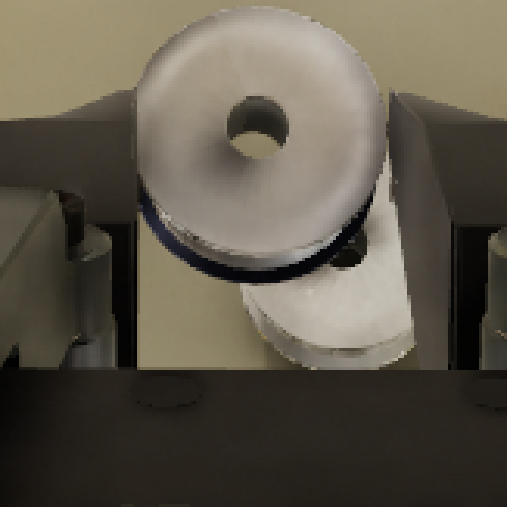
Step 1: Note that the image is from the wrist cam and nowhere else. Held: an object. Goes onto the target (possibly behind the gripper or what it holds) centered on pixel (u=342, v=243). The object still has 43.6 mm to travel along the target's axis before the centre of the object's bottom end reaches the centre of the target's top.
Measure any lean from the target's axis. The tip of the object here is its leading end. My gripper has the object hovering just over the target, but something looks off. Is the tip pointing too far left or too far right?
Too far left.
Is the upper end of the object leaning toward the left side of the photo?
No
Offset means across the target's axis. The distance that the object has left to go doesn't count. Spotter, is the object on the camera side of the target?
Yes
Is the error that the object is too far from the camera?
No
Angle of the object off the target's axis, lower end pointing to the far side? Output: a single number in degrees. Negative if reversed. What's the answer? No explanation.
1
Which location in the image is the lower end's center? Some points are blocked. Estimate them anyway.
[253, 162]
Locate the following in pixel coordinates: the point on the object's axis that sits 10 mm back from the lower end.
[257, 129]
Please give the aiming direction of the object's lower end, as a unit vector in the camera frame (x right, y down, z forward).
[0.00, 0.50, 0.86]
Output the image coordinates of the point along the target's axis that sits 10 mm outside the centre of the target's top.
[344, 216]
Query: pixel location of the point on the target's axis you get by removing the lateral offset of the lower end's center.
[351, 110]
